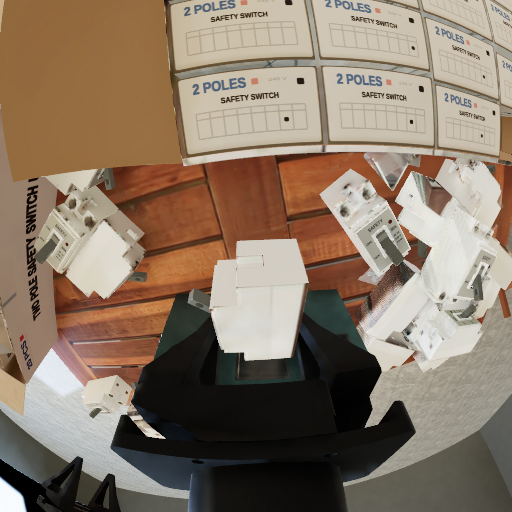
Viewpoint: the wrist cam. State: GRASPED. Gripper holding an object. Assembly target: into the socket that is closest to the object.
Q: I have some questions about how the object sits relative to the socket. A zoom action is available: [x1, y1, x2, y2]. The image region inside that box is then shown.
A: [140, 170, 400, 430]
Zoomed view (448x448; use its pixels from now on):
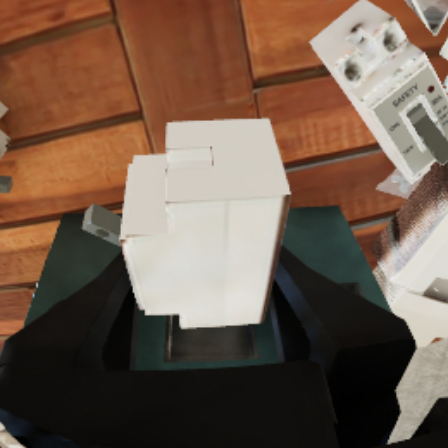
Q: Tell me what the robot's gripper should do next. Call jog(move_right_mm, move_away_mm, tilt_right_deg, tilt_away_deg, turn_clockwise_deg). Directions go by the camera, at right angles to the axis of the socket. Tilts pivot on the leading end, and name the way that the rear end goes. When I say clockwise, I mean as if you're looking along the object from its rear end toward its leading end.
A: jog(-4.0, -11.3, 0, 16, 0)
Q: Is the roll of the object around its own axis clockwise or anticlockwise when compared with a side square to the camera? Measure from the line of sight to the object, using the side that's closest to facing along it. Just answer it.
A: anticlockwise
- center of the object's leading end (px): [219, 291]
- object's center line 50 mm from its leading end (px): [220, 218]
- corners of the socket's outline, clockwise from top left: [169, 296], [245, 293], [255, 355], [167, 359]
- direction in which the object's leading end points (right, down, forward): [0.03, 0.74, 0.68]
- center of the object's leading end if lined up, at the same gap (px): [209, 310]
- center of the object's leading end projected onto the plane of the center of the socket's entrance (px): [219, 305]
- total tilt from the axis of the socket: 16°
